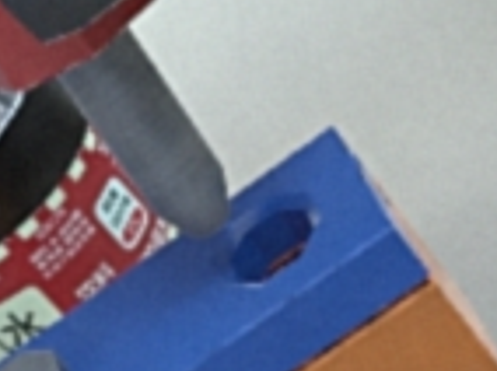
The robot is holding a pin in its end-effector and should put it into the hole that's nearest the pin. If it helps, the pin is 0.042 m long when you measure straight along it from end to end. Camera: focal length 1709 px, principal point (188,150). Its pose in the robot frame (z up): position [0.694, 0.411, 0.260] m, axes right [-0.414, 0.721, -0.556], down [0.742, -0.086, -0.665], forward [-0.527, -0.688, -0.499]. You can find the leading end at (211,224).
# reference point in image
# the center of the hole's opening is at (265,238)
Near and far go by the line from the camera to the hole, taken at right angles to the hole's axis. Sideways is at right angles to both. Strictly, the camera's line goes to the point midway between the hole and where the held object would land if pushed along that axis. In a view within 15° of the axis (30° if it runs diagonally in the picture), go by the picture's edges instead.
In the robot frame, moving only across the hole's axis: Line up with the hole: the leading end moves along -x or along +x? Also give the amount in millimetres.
-x, 2.1 mm
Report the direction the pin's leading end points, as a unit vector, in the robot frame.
[0.13, 0.02, -0.99]
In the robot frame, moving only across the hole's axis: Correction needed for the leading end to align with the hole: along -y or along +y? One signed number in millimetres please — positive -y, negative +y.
-1.7
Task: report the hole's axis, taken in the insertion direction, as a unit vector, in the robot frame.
[0.00, 0.00, -1.00]
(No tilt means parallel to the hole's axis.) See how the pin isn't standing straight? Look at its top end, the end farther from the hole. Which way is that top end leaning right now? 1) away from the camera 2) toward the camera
1
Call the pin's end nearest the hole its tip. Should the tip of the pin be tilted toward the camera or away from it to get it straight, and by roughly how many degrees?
Away from the camera, 5°
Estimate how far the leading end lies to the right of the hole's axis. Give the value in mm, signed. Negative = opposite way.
-2.7
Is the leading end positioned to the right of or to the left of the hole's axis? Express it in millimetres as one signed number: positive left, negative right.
2.7
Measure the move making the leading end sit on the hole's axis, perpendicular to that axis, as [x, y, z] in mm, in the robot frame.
[-2.1, 1.7, 0.0]
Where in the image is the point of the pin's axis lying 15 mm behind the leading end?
(118,87)
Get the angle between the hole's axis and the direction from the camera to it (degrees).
56°
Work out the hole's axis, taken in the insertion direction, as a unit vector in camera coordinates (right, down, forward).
[0.56, 0.66, 0.50]
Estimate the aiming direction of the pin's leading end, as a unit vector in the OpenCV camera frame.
[0.51, 0.75, 0.42]
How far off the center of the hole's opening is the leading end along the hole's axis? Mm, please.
4.6 mm
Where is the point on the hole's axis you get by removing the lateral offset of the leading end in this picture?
(236,204)
